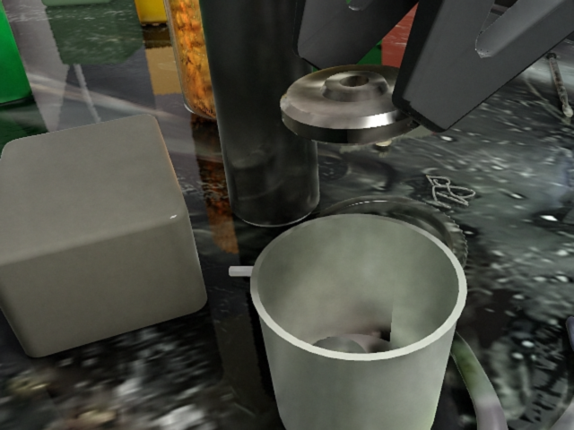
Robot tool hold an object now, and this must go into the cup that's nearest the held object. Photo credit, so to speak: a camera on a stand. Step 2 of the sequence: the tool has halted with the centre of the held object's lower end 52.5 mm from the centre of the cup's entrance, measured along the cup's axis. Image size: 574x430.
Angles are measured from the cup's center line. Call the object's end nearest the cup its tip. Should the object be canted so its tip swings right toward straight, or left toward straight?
Left
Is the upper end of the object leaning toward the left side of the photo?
Yes
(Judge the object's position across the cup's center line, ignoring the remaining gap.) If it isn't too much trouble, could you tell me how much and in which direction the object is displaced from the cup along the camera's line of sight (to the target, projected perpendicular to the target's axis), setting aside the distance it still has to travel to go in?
7.6 mm toward the camera
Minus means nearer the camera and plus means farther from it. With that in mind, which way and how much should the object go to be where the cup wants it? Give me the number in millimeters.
+7.6 mm
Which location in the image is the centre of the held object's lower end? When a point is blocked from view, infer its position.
(355,113)
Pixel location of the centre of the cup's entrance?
(355,274)
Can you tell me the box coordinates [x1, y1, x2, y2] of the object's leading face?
[282, 85, 430, 148]
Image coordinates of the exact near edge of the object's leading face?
(354,148)
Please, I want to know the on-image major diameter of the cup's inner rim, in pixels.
201
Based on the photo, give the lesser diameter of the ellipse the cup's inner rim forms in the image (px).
136
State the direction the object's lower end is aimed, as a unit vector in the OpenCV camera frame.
[0.10, 0.81, 0.58]
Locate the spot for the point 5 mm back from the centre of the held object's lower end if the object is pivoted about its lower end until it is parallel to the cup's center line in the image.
(355,90)
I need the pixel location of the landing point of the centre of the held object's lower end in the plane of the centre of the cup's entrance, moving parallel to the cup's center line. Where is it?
(354,293)
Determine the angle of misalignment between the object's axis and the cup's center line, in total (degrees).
2
